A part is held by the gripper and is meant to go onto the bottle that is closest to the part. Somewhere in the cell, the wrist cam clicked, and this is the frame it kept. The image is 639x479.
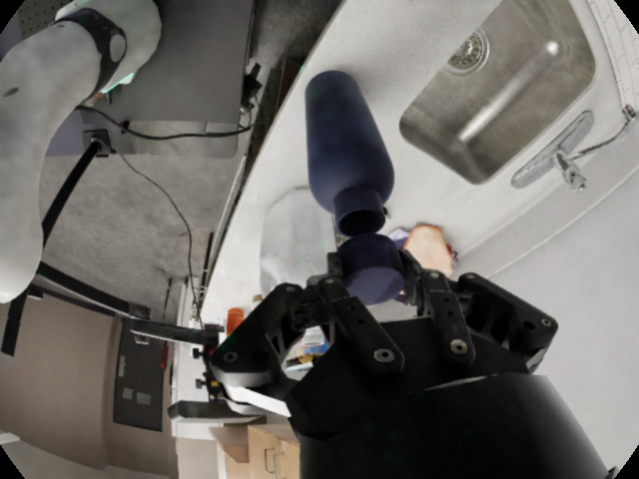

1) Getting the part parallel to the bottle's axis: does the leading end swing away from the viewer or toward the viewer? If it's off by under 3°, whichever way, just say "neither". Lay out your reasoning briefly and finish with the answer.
If it were straight, the part would be seen about 61° from end-on
It's seen about 49° from end-on
Its tail end leans 61 - 49 = 12° toward the viewer, so its leading end points away from the viewer
Answer: Toward
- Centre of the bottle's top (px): (360, 224)
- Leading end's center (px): (366, 255)
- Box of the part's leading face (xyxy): [335, 232, 397, 274]
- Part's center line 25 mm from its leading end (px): (371, 285)
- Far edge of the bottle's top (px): (363, 237)
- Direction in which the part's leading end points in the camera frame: [-0.02, -0.71, 0.71]
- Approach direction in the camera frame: [-0.06, -0.83, 0.55]
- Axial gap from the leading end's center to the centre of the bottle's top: 24.9 mm
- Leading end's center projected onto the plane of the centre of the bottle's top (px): (361, 225)
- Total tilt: 12°
